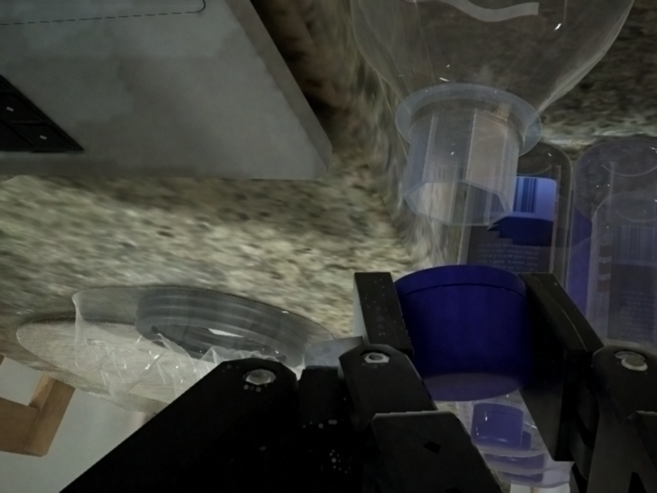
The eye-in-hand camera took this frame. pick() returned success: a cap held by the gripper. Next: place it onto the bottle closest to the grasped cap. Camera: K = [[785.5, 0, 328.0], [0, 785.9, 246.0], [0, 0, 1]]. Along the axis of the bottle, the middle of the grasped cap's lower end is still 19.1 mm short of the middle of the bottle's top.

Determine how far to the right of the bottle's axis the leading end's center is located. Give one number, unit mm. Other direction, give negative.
+2.0

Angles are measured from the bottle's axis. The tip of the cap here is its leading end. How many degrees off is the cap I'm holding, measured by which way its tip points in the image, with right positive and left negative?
-11°

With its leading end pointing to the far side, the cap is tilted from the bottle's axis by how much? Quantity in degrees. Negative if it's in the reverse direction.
+2

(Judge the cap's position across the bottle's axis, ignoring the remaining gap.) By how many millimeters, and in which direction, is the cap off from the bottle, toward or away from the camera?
2.7 mm away from the camera

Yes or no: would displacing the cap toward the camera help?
Yes
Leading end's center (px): [454, 291]
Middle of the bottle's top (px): [456, 203]
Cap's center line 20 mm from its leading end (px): [461, 385]
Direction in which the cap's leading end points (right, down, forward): [-0.01, -0.91, 0.42]
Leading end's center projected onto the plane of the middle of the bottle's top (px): [465, 210]
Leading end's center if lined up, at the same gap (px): [445, 286]
